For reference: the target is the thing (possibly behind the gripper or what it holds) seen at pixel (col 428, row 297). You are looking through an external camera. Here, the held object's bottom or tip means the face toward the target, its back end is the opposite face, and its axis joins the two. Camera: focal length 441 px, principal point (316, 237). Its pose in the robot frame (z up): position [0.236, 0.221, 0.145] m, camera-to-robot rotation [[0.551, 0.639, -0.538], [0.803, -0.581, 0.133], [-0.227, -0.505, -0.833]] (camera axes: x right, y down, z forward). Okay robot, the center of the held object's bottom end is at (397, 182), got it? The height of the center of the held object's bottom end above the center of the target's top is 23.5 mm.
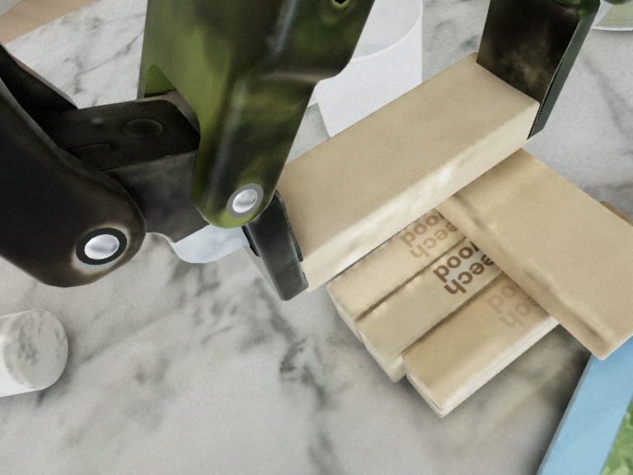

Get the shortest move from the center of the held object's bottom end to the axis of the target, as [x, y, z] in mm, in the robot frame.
[22.5, -9.6, 0.0]

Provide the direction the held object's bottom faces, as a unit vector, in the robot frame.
[-0.05, -0.11, -0.99]

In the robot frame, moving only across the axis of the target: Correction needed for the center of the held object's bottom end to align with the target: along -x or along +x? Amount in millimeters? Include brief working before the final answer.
Move right ≈ 5.6 mm, along [0.59, 0.80, 0.00]
Move to the far side ≈ -23.8 mm, along [-0.80, 0.59, 0.00]
x: 5.6 × 0.59 + -23.8 × -0.8 = 22.3 mm
Answer: +x, 22.3 mm

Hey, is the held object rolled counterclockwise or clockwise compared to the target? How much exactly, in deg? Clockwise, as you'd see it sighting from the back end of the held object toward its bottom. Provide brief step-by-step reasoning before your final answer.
Across its bottom, its midline runs from (280, 258) to (497, 116)
Matched to the target, that would run from (279, 256) to (498, 117)
So it's rolled about 1° counterclockwise
Answer: counterclockwise, 1 degree

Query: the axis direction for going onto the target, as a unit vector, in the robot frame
[0.00, 0.00, -1.00]

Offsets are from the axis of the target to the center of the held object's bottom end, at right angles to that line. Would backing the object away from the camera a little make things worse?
Yes

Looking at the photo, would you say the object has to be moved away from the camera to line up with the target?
No

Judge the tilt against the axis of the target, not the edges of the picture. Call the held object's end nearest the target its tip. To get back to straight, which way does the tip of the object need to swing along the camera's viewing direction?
Away from the camera

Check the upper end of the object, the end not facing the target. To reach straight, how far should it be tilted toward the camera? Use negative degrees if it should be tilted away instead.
2°

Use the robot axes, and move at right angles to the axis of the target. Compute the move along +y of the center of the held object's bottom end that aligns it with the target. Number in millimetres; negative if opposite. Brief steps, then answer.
Move right ≈ 5.6 mm, along [0.59, 0.80, 0.00]
Move to the far side ≈ -23.8 mm, along [-0.80, 0.59, 0.00]
y: 5.6 × 0.8 + -23.8 × 0.59 = -9.6 mm
Answer: -9.6
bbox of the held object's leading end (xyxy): [255, 95, 532, 294]
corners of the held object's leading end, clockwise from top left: (255, 225), (465, 95), (532, 140), (309, 294)
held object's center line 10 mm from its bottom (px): (398, 156)
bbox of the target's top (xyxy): [353, 237, 504, 364]
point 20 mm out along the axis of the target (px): (426, 265)
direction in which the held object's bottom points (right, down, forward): [0.11, 0.54, 0.84]
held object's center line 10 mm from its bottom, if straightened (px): (394, 157)
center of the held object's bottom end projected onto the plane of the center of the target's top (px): (402, 227)
